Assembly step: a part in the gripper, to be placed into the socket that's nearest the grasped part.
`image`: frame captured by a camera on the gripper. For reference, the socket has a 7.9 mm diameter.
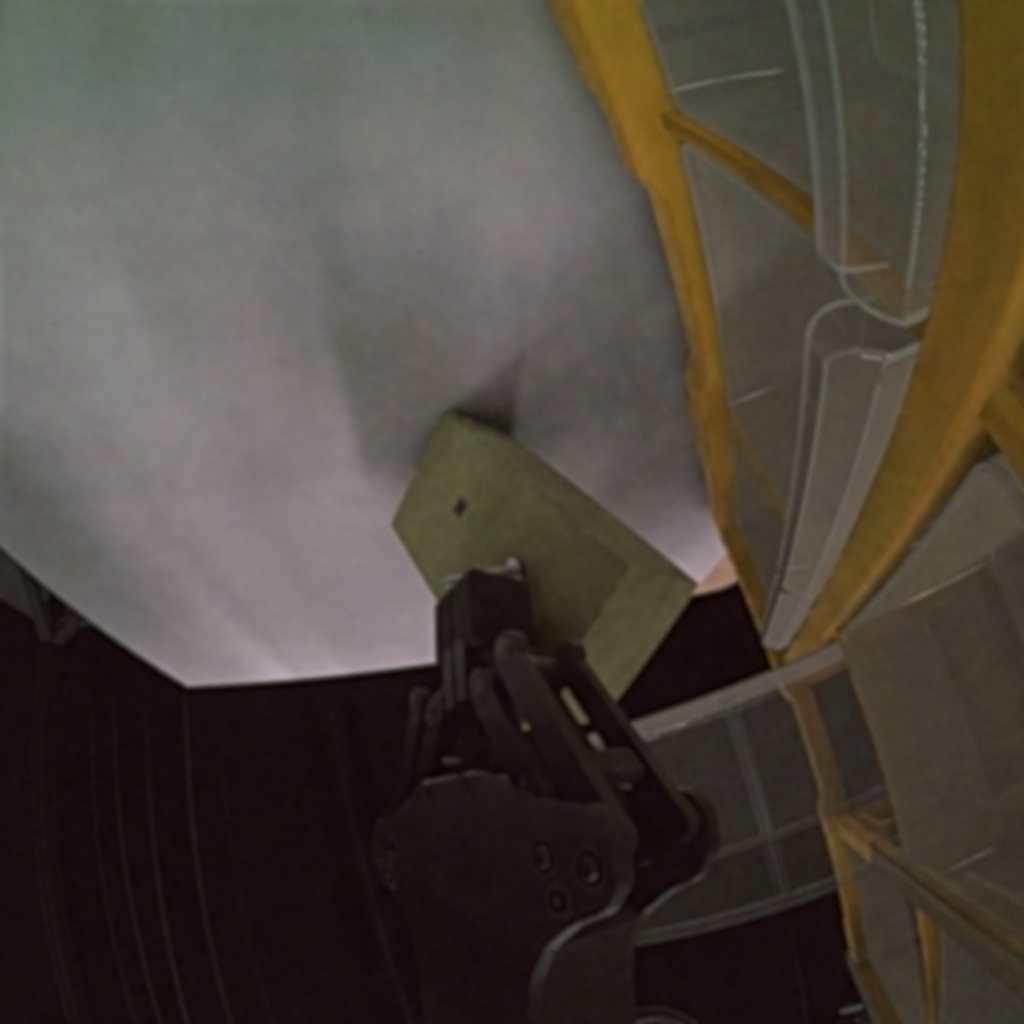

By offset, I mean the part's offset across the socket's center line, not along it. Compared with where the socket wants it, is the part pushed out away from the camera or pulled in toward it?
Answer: Pulled in
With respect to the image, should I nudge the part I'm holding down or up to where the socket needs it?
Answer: down
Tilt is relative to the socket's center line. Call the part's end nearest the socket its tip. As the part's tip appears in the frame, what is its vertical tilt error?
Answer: Tip tilted up
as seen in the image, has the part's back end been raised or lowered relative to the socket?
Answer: it's been lowered.
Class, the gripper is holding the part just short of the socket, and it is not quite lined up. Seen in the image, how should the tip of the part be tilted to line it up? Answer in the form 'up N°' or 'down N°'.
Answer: down 16°
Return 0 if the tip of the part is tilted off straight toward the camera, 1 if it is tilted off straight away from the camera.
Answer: 1
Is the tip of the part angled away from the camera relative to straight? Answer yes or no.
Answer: yes
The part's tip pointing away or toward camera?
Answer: away
